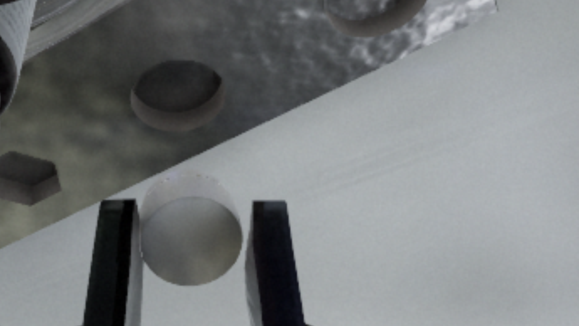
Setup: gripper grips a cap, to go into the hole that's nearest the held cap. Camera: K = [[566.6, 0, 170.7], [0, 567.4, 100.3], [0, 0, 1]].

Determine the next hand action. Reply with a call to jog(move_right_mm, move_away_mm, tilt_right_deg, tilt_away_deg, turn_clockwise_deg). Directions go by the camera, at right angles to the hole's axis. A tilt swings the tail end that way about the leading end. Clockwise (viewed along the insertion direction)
jog(0.6, -2.2, -1, 24, 0)
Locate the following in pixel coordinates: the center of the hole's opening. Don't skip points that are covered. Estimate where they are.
(178,97)
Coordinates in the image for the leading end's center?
(186,210)
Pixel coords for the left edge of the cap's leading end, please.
(141,215)
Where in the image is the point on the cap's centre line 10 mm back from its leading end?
(190,233)
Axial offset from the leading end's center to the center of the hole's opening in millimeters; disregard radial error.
36.1 mm
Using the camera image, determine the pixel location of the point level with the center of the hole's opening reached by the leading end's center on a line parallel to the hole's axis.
(176,103)
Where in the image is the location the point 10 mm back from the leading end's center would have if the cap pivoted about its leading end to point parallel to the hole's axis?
(190,248)
